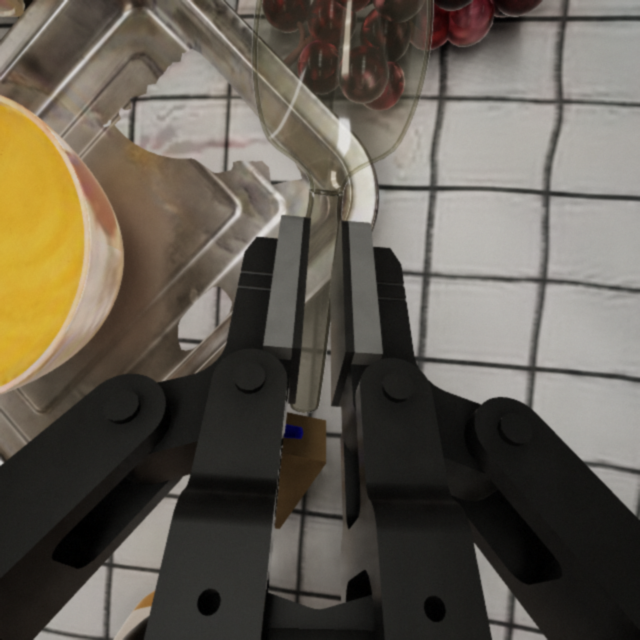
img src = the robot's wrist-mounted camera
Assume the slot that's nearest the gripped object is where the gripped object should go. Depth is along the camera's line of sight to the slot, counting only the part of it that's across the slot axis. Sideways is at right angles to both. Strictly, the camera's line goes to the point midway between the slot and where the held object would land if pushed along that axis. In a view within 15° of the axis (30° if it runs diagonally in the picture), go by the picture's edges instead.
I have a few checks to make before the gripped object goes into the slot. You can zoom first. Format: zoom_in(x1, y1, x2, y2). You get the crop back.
zoom_in(230, 310, 390, 470)
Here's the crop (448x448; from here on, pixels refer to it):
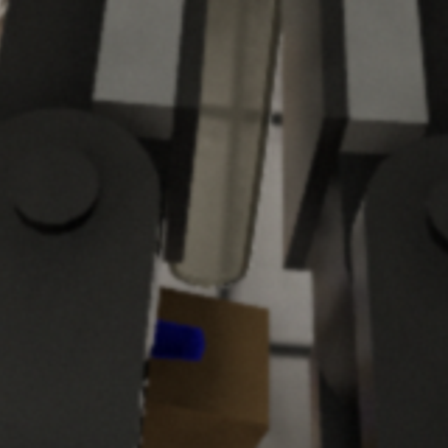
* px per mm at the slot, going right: 8.3
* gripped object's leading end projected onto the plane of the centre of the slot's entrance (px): (205, 289)
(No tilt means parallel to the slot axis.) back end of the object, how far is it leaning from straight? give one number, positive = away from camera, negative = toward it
-7°
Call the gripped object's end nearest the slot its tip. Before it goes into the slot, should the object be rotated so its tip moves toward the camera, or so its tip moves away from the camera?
It should be rotated so its tip moves toward the camera.
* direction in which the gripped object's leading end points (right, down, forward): [-0.08, 0.72, 0.69]
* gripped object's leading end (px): (206, 286)
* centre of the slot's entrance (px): (146, 336)
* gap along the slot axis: 0.7 mm
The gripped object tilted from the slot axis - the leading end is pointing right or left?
right
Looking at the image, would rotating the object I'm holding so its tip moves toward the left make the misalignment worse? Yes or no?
No
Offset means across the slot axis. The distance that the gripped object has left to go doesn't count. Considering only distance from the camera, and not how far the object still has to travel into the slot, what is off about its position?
It is too far from the camera
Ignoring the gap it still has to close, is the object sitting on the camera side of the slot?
No
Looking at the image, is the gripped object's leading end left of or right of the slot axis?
right
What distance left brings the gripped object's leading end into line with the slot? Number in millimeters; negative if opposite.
3.7
